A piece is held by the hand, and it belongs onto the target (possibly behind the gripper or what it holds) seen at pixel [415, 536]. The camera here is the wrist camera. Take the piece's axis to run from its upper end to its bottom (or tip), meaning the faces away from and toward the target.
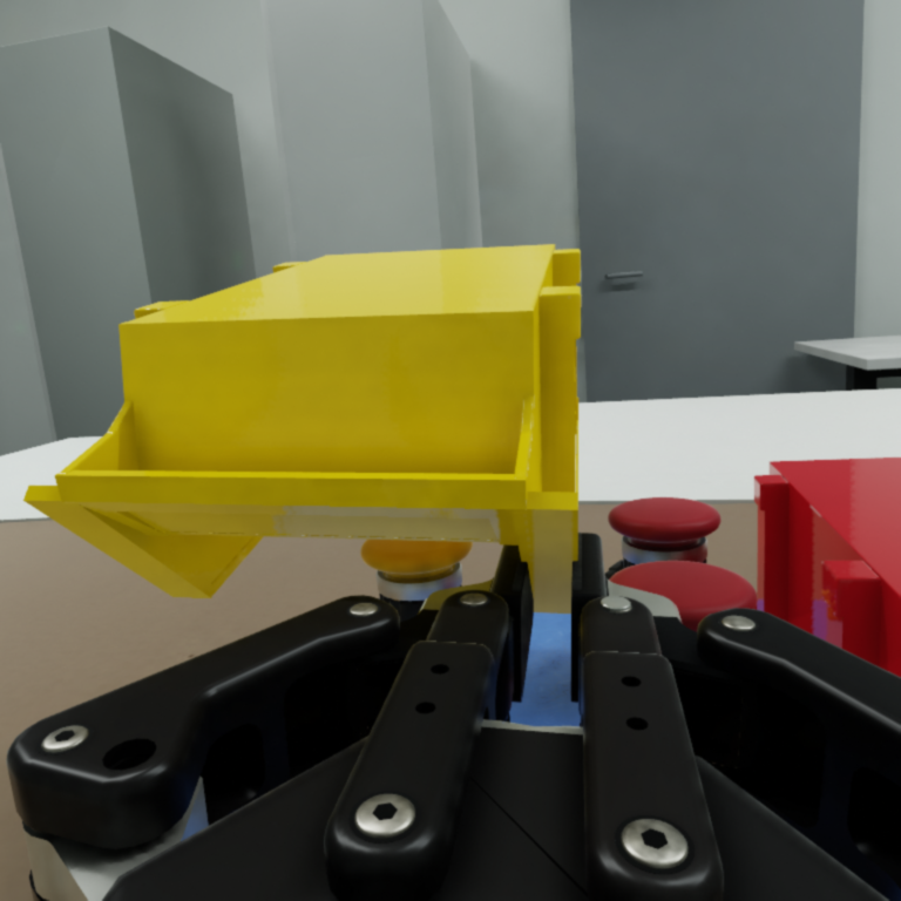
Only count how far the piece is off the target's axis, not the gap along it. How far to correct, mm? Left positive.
2.9 mm

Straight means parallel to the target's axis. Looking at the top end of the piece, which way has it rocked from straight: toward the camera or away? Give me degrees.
Toward the camera, 10°

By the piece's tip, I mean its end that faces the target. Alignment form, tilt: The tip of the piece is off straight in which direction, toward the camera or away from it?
The tip is off straight by 10° away from the camera.

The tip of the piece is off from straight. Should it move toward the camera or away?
toward
